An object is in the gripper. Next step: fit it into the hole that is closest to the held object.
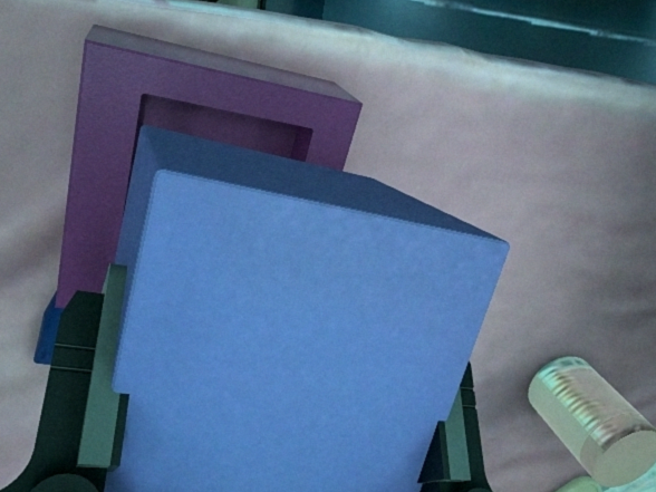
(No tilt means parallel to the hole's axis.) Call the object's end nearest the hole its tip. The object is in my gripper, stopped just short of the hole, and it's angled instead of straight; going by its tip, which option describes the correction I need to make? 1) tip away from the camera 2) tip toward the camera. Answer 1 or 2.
2
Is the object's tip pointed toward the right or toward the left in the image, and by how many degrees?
Toward the left, 5°
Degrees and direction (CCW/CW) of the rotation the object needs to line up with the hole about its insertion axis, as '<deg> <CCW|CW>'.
2 CCW
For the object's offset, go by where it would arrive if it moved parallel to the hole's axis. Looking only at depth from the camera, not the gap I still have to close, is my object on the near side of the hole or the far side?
It's on the near side.
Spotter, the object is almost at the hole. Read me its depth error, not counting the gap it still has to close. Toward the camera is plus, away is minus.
+10 mm
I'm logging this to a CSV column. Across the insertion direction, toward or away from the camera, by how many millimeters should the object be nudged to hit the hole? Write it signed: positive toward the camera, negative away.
-10
